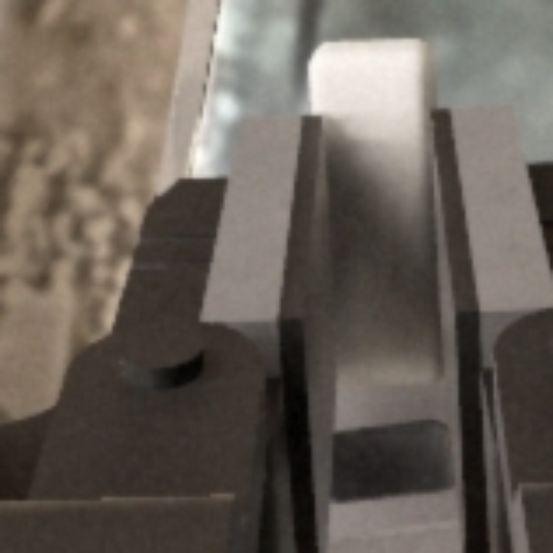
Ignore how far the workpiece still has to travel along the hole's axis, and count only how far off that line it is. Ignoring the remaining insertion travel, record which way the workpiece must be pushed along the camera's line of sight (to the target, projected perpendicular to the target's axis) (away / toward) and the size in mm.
Toward, 2 mm
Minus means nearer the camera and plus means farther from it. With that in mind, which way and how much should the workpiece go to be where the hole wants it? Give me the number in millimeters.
-2 mm
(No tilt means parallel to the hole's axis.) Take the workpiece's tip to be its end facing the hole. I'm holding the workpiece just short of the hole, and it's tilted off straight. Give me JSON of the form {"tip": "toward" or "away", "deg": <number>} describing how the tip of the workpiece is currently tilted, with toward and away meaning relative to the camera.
{"tip": "toward", "deg": 27.1}
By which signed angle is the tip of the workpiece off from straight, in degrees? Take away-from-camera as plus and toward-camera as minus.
-27.1°
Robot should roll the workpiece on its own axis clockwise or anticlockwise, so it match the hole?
anticlockwise
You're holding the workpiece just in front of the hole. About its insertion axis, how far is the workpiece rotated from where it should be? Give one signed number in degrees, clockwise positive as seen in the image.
+12.2°
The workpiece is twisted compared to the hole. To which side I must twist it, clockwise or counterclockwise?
Counterclockwise
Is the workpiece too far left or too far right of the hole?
right
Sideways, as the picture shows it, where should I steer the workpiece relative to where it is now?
Further left
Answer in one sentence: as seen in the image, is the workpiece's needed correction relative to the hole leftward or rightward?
Its needed correction is leftward.
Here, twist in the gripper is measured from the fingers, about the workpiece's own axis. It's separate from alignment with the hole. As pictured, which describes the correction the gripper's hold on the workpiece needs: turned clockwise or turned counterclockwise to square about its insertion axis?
It needs to be turned counterclockwise.
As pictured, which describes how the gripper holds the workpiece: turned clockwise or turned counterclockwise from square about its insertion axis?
It's held turned clockwise from square.
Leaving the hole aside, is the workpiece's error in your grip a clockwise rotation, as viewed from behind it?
Yes
